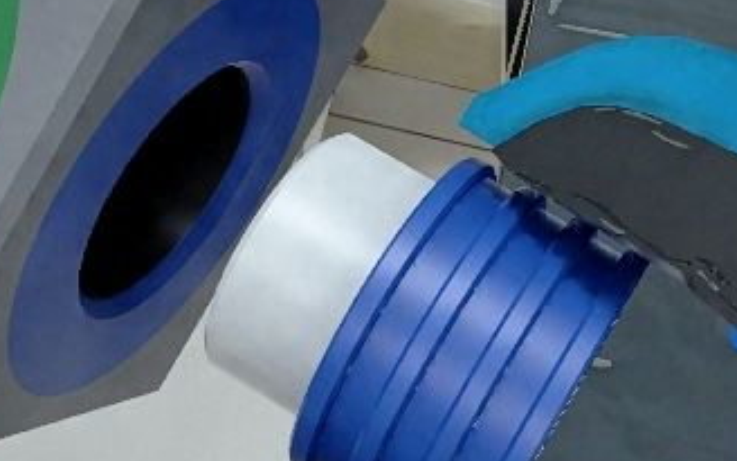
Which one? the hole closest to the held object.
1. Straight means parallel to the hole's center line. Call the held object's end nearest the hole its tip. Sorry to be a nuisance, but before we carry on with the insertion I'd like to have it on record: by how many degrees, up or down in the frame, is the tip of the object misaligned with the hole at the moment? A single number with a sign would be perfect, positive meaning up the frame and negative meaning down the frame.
-2°
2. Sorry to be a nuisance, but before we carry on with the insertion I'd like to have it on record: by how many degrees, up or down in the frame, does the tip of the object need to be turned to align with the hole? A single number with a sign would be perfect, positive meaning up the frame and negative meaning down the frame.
+2°
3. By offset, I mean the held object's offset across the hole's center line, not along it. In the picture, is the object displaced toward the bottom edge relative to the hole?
No
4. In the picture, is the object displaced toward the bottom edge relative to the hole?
No
